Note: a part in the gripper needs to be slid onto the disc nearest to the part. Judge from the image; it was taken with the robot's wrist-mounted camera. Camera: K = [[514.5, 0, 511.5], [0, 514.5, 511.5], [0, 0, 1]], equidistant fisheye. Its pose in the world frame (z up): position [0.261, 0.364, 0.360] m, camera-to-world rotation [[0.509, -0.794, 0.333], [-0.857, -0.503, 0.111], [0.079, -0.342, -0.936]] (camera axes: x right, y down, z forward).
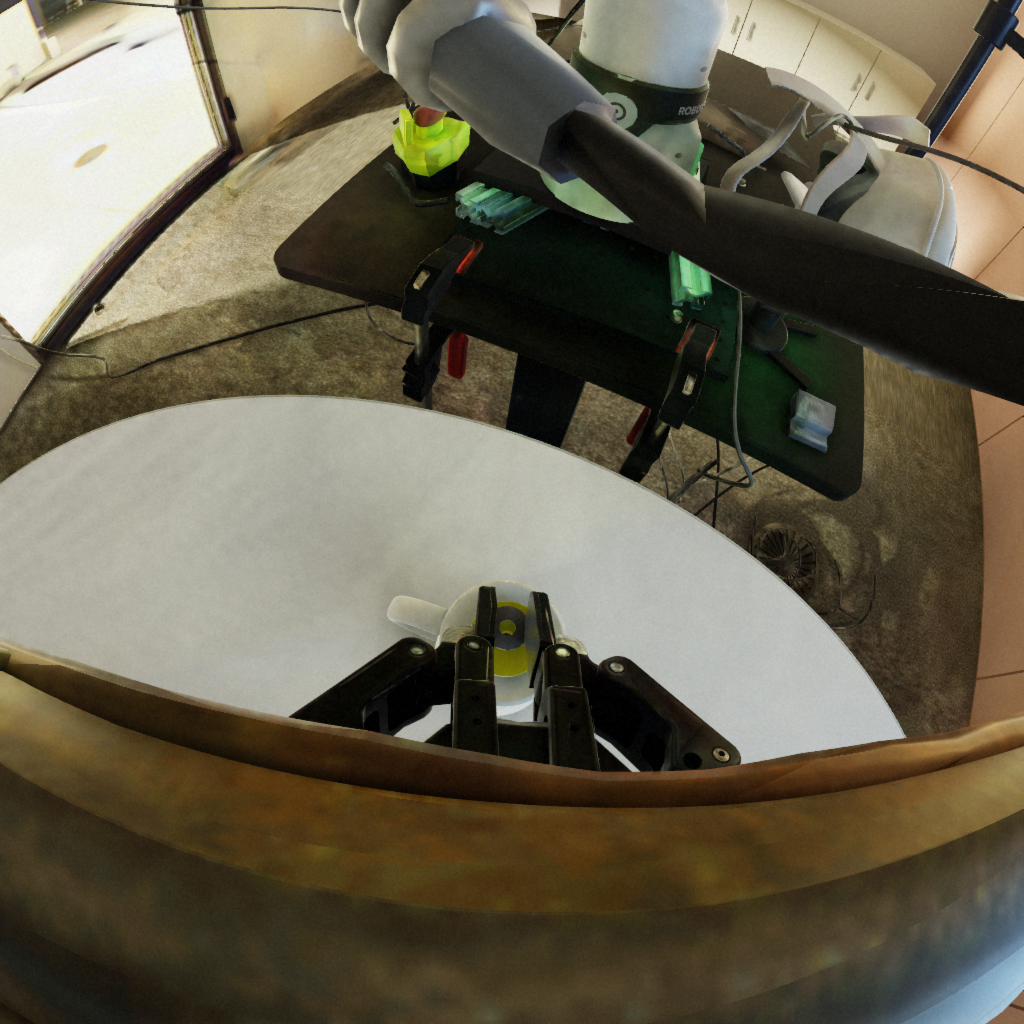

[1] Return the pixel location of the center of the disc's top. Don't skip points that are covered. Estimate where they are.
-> (507, 638)
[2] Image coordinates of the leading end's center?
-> (507, 628)
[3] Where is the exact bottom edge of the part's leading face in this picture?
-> (507, 650)
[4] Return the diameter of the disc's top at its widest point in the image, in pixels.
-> 77
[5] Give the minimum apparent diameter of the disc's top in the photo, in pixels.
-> 75
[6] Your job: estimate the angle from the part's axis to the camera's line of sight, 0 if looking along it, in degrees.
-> 13
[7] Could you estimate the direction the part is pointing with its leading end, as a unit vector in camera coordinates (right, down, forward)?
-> [-0.12, 0.40, 0.91]
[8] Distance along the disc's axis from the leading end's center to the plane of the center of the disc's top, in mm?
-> Hard to tell when looking along the axis: about 12 to 38 mm. A side view would settle it.
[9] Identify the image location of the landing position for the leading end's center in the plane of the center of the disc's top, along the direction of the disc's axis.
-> (503, 634)
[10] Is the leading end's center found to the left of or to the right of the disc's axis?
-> Left
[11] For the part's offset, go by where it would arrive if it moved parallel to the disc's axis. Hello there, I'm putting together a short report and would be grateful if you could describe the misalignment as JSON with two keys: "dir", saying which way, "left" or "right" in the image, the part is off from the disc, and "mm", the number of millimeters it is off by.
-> {"dir": "left", "mm": 1.9}
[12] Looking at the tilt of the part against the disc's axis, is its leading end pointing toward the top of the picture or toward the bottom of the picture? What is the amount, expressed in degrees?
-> Unclear from this view: probably between 28 degrees up and 18 degrees down. I'd look again from closer, or from another side.
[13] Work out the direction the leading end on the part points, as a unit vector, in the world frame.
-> [-0.08, 0.00, -1.00]
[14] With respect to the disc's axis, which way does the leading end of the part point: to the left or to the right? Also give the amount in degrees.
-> Can't tell exactly from this view: somewhere between 33 degrees left and 14 degrees right. A closer look or another angle would help.
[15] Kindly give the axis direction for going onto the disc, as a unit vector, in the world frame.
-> [0.00, 0.00, -1.00]
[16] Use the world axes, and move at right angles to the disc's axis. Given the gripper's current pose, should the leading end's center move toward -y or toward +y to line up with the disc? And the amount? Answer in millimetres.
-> 2.5 mm -y
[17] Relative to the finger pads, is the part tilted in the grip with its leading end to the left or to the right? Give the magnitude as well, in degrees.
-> Hard to tell from this view: probably between 7 degrees left and 43 degrees right. I'd look again from closer, or from another side.
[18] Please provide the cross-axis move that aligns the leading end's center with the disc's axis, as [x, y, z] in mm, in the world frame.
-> [-0.5, -2.5, 0.0]
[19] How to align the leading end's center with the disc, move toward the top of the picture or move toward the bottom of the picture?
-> Down
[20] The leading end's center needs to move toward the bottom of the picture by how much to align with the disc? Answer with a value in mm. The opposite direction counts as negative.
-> 1.7
